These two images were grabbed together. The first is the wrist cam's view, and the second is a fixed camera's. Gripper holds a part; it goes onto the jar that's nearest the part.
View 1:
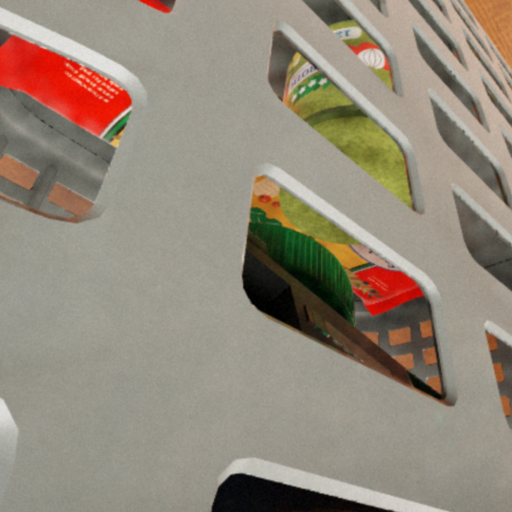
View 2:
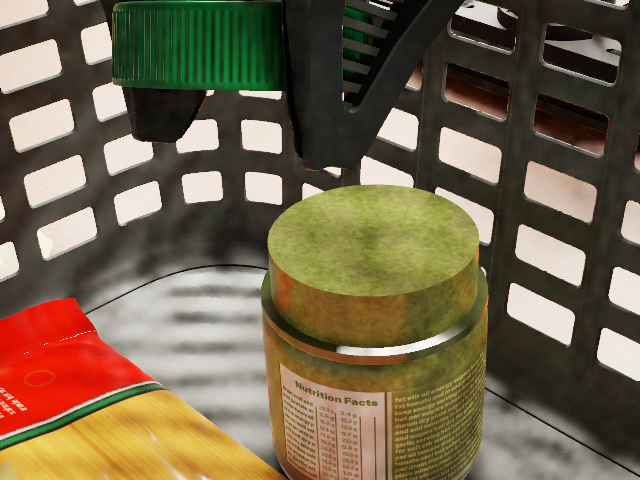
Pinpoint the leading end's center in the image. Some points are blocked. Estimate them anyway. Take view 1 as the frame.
[256, 303]
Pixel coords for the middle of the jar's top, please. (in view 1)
[353, 203]
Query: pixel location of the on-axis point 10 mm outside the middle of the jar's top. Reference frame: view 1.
[352, 223]
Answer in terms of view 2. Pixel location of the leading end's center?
[243, 85]
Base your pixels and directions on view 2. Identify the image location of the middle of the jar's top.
[372, 235]
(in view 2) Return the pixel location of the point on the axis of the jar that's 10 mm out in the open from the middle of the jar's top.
[372, 204]
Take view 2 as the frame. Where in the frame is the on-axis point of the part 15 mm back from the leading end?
[243, 26]
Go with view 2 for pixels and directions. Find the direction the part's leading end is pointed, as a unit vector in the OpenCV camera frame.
[-0.01, 0.98, 0.18]
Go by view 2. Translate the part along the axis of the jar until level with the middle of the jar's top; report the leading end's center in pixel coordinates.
[256, 238]
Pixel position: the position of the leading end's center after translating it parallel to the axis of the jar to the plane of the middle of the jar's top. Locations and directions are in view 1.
[270, 198]
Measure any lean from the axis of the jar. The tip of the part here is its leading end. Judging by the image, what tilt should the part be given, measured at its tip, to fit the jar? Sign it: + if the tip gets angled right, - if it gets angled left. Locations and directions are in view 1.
2°
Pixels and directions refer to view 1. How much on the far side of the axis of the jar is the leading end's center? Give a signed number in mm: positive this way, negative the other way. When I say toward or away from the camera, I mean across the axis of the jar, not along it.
0.9
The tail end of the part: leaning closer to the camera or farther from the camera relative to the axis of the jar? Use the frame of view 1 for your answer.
closer
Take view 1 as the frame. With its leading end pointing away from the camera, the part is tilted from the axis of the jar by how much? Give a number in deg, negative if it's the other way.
22
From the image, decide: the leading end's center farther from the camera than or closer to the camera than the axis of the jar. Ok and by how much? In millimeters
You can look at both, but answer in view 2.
1.0 mm farther
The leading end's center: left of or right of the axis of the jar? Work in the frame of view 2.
left
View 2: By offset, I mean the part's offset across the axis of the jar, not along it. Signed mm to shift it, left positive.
-33.0 mm
